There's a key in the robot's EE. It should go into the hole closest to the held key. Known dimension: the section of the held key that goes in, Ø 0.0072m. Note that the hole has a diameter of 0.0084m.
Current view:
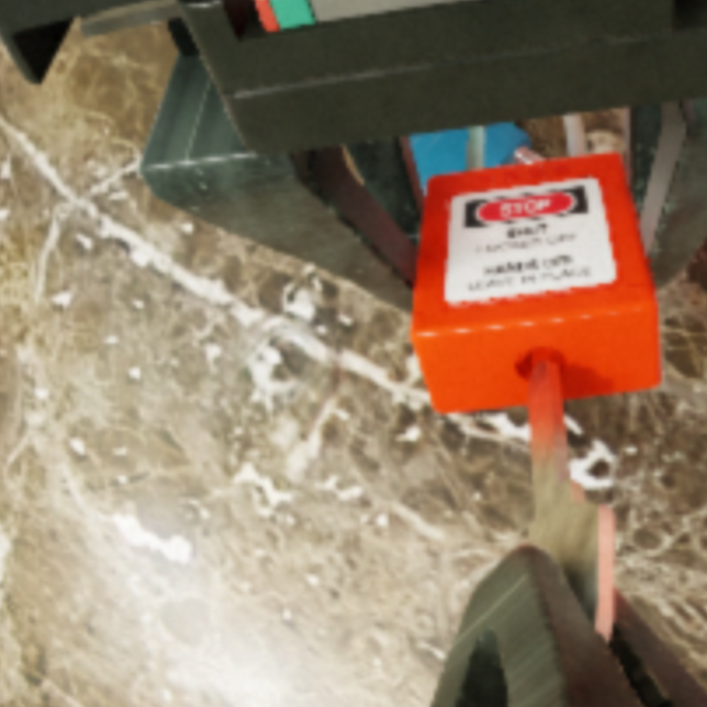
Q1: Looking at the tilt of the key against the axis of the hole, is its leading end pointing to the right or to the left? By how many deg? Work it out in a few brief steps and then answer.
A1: Leading end at (541, 367)
30 mm back along its center line: (554, 510)
If it were straight, that would be at (553, 523)
The difference has a component of 2.0 px to the right
At about 7.51 px/mm, that's 2.0 / 7.51 = 0.3 mm
Its tail end leans asin(0.3 / 30) = 1° that way, so its leading end points to the left
Answer: 1 degree left
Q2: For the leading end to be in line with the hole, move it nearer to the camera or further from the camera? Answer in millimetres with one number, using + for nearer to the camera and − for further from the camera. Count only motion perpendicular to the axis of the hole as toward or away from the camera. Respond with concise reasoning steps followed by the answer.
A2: Leading end at (541, 367), hole at (540, 365)
Gap along the axis ≈ 0.7 mm
Pushed straight in, it lands at (541, 364)
Its miss has a component of 0.9 px nearer to the camera
Scale that way ≈ 4.31 px/mm
Offset = 0.9 / 4.31 = 0.2 mm
Answer: -0.2
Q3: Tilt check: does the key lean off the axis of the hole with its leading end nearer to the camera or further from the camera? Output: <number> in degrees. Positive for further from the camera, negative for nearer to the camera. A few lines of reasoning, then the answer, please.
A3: If it were straight, the key would be seen about 46° from end-on
It's seen about 40° from end-on
Its tail end leans 46 - 40 = 6° nearer to the camera, so its leading end points further from the camera
Answer: 6
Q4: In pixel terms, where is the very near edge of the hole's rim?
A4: (539, 346)
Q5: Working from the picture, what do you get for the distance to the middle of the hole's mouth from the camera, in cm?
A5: 13.6 cm
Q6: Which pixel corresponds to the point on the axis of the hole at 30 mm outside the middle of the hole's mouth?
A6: (552, 520)
